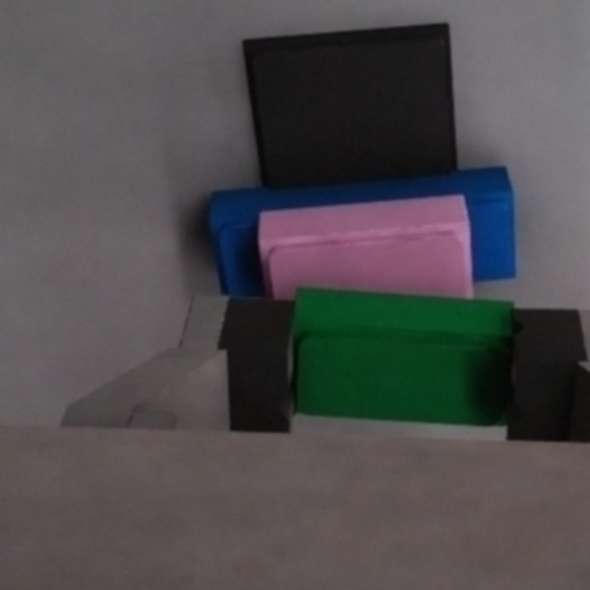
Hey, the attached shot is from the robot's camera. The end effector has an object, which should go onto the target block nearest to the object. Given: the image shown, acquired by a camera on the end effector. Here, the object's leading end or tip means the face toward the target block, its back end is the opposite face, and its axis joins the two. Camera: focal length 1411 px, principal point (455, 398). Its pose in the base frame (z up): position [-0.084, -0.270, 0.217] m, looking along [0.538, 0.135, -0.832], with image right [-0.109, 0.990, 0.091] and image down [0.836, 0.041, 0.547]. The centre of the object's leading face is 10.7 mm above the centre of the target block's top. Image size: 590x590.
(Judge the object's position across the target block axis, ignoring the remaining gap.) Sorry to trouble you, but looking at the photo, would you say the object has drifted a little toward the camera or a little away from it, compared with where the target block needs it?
away
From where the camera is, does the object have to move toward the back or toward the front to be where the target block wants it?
front
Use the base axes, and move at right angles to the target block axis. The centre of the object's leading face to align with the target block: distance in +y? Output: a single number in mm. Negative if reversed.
-4.9
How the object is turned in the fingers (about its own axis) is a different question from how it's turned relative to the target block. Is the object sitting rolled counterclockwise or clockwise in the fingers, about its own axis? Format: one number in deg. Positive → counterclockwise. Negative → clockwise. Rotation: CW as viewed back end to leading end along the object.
-2
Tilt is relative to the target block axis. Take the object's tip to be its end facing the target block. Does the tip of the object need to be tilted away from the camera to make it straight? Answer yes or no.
yes
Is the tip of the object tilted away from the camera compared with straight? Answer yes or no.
no
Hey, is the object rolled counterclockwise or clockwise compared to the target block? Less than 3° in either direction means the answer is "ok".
clockwise
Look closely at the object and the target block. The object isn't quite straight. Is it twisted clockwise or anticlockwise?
clockwise
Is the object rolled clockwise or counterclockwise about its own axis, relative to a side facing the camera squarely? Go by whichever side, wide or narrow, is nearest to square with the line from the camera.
clockwise
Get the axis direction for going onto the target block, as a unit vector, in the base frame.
[0.00, 0.00, -1.00]
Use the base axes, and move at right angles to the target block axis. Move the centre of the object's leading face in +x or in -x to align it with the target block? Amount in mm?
-x, 3.4 mm
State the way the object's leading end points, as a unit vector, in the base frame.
[-0.04, 0.07, -1.00]
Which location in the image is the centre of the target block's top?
(368, 283)
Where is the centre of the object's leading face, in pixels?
(402, 339)
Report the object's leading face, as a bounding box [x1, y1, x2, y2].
[293, 286, 515, 390]
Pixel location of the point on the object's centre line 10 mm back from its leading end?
(401, 377)
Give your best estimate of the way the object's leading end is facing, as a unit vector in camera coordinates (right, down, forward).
[-0.01, -0.58, 0.82]
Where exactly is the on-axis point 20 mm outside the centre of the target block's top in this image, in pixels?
(374, 351)
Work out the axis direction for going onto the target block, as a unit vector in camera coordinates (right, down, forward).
[-0.09, -0.55, 0.83]
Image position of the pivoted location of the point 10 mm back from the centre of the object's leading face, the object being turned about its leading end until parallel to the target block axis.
(406, 375)
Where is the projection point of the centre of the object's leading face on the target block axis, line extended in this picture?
(371, 318)
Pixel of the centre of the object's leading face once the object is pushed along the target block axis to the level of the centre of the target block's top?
(398, 304)
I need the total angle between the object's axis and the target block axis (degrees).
5°
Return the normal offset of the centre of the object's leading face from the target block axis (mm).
6.0 mm
